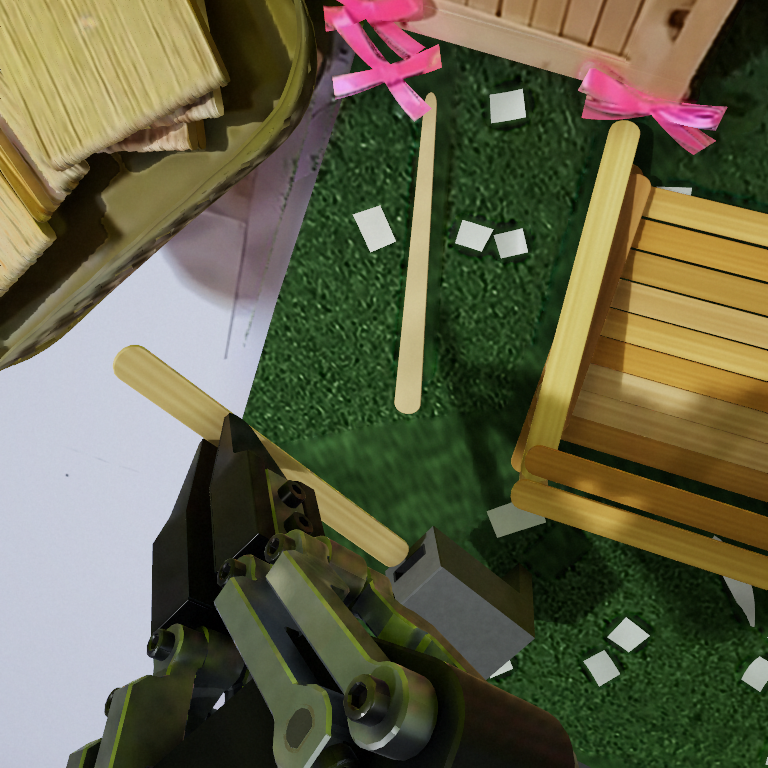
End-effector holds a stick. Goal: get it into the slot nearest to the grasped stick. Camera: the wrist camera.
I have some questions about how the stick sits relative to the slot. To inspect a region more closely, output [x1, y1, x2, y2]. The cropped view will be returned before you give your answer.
[320, 500, 450, 630]
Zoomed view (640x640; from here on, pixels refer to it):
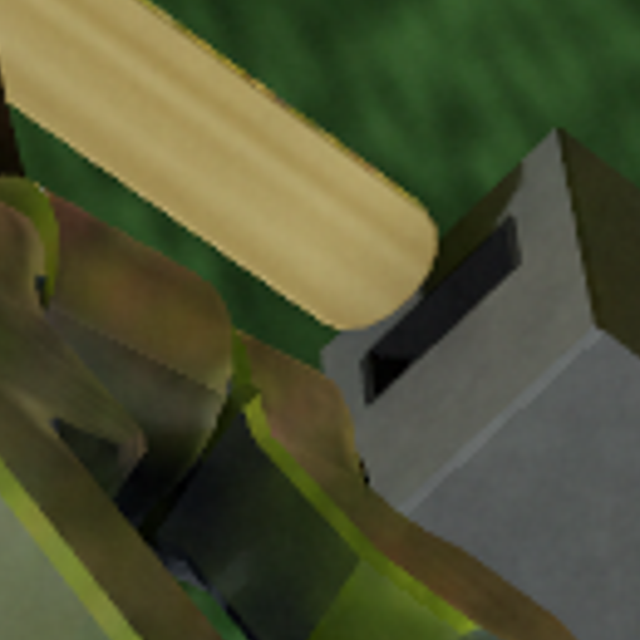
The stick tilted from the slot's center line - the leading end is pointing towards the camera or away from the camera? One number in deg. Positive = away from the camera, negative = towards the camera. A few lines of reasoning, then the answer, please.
If it were straight, the stick would be seen about 65° from end-on
It's seen about 49° from end-on
Its tail end leans 65 - 49 = 16° towards the camera, so its leading end points away from the camera
Answer: 16
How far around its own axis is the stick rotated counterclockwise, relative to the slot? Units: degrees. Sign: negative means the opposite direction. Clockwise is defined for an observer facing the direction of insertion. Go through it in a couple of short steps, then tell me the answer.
Across its leading end, its midline runs from [369, 331] to [447, 246]
Matched to the slot, that would run from [365, 323] to [452, 254]
So it's rolled about 13° counterclockwise
Answer: 13
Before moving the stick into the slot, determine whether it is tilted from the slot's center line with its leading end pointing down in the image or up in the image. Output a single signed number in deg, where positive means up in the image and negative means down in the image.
1
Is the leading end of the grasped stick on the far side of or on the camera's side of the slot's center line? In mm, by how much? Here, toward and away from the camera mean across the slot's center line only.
0.3 mm to the far side
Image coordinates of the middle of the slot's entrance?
[439, 311]
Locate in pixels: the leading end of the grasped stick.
[408, 289]
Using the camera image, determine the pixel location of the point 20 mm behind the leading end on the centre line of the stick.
[206, 143]
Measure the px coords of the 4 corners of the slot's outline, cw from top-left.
[369, 351], [505, 224], [512, 269], [374, 398]
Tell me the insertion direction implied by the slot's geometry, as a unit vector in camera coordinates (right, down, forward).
[0.74, 0.62, 0.28]
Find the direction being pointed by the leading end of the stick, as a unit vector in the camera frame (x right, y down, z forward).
[0.63, 0.57, 0.53]
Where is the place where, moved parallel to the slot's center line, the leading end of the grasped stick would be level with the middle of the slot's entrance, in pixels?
[437, 310]
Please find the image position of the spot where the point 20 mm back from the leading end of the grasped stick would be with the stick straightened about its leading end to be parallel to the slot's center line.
[175, 112]
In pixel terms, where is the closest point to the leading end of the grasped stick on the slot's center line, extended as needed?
[411, 289]
